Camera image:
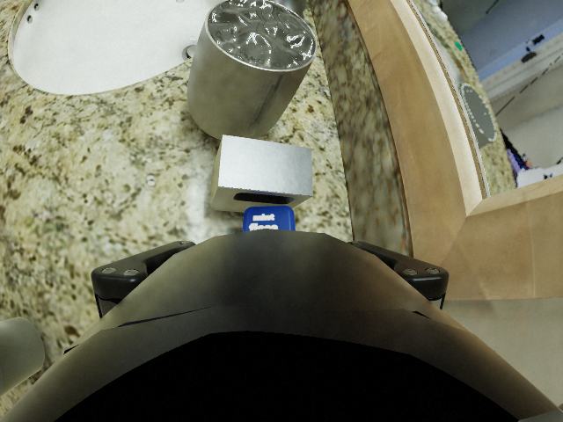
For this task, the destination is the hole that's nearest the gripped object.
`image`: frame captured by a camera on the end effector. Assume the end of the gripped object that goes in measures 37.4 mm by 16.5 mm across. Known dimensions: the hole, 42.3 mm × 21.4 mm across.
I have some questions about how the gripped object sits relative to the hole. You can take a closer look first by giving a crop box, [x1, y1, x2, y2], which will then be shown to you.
[210, 160, 330, 280]
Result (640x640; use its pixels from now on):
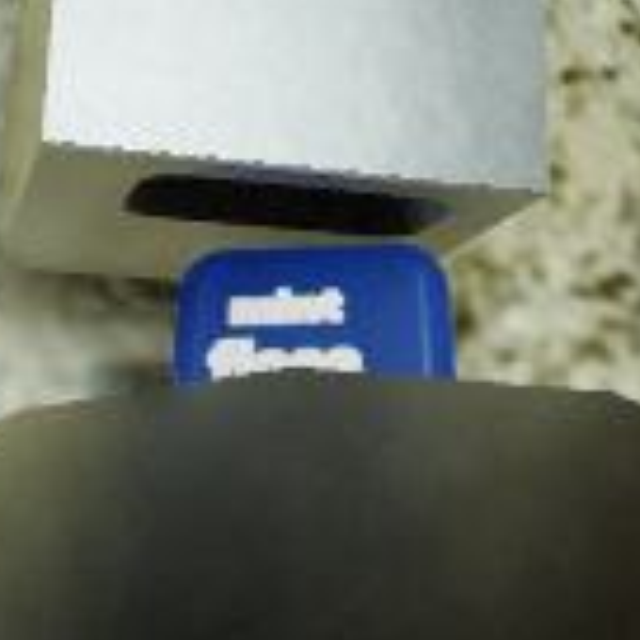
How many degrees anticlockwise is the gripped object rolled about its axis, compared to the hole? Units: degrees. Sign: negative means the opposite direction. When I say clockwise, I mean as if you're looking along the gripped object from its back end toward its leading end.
23
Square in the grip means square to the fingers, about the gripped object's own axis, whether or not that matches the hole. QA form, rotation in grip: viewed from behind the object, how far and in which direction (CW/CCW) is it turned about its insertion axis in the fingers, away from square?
7° CCW
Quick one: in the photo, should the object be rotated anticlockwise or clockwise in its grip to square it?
It should be rotated clockwise in its grip.
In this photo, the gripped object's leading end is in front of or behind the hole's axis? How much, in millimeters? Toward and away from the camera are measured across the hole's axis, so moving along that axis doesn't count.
Hard to tell from this view: probably between 1.0 mm behind and 12.0 mm behind. A closer look or another angle would help.
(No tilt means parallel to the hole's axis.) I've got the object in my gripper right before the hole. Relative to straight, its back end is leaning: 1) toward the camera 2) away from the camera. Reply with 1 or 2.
1
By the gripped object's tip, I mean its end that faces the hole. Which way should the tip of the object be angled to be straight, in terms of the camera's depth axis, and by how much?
Toward the camera, 14°
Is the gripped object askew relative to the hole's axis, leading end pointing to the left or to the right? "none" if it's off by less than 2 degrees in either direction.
none
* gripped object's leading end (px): (316, 261)
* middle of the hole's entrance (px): (287, 208)
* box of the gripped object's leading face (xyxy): [200, 234, 430, 287]
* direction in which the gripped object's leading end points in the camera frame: [0.00, -0.89, 0.45]
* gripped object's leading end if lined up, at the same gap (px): (286, 249)
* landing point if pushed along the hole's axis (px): (317, 221)
